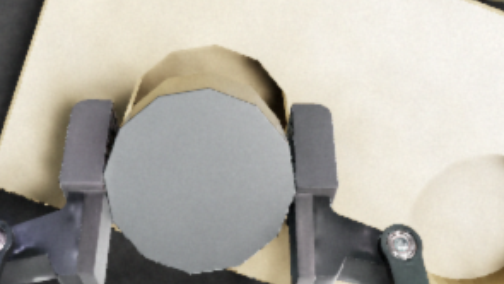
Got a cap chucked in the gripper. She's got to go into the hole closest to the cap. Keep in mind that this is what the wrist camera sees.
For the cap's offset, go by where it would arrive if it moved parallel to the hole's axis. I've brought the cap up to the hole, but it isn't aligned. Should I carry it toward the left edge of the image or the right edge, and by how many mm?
The right edge, 0.9 mm

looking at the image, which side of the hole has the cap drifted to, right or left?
left

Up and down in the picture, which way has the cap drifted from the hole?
Down
